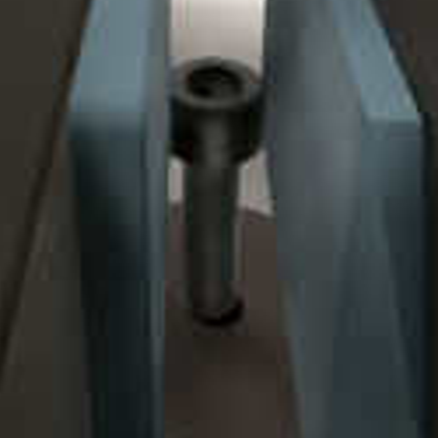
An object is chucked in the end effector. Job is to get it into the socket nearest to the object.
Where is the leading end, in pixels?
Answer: [209, 299]
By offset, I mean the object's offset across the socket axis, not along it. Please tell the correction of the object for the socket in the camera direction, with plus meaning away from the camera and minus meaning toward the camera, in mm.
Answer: +2.2 mm
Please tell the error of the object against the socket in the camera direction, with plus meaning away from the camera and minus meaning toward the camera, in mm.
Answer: -2.2 mm
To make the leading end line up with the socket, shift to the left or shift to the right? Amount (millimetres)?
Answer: Right, 0.6 mm
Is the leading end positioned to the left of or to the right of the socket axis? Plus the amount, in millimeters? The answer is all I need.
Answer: Left, 0.6 mm
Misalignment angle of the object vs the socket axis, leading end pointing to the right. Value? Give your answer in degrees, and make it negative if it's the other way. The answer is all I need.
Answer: 4
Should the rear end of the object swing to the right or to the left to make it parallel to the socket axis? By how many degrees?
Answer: Right, 4°
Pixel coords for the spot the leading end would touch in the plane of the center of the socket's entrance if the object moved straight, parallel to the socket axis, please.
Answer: [206, 318]
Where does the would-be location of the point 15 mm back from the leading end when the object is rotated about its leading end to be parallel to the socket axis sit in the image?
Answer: [224, 174]
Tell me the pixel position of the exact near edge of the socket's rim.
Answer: [211, 327]
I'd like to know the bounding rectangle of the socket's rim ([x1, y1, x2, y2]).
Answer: [184, 282, 243, 327]
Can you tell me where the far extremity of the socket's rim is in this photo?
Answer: [216, 282]
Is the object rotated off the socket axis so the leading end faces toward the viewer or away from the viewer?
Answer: Away
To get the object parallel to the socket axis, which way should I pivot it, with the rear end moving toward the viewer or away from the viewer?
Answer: Away
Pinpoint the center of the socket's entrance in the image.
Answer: [214, 304]
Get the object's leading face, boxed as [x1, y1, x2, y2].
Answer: [182, 278, 235, 321]
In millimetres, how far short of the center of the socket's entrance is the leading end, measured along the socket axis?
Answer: 2.6 mm
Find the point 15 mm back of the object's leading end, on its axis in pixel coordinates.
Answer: [211, 180]
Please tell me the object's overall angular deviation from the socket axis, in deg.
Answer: 6°
